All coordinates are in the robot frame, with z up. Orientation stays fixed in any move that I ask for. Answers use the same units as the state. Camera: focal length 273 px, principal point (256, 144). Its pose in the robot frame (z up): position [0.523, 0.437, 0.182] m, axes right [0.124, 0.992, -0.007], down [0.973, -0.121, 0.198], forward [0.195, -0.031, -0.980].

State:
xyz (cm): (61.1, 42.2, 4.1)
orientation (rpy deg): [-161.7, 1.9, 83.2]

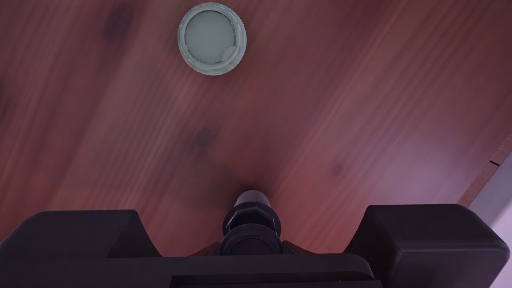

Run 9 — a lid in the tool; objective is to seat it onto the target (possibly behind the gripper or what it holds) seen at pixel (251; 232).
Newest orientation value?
[-161.7, 1.9, 83.2]
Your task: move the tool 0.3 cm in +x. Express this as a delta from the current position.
(0.3, 0.0, 0.0)
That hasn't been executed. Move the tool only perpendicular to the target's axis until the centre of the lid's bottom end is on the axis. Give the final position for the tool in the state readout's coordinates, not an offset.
(60.4, 42.3, 4.1)
